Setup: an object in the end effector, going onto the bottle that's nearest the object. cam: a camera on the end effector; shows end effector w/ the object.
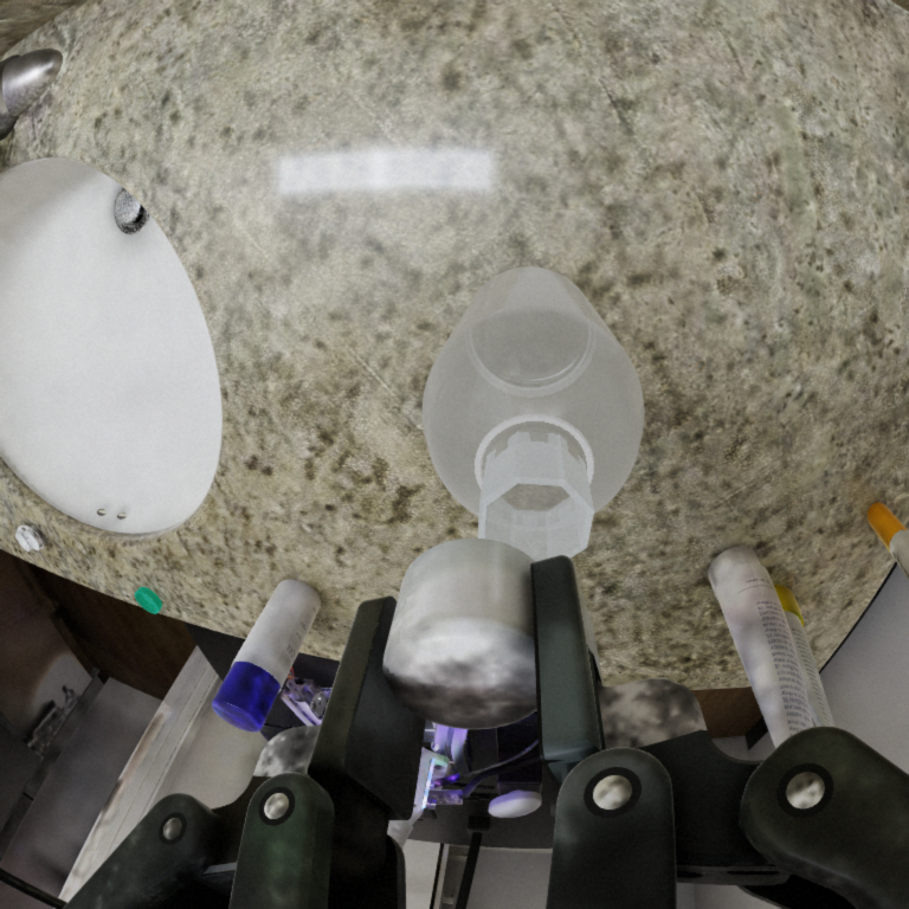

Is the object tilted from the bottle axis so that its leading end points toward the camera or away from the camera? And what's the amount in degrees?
away, 3.9°

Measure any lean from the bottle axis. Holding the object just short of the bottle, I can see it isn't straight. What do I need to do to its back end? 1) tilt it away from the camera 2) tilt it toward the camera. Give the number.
1

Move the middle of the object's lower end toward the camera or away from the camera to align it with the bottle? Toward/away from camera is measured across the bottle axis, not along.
toward

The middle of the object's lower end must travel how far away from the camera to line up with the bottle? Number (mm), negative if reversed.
-11.6

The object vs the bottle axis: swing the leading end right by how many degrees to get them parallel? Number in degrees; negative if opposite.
3.2

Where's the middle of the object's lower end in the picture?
(475, 598)

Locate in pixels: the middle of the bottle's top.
(535, 526)

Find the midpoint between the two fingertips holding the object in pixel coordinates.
(477, 615)

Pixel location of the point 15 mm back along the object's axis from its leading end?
(471, 656)

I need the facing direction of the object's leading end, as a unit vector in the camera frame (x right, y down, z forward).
[0.07, -0.43, 0.90]

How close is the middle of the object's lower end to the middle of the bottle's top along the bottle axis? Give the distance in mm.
8.6 mm

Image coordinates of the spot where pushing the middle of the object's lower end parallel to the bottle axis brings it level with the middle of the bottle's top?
(479, 567)

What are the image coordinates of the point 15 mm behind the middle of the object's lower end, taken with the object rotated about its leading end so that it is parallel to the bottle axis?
(466, 660)
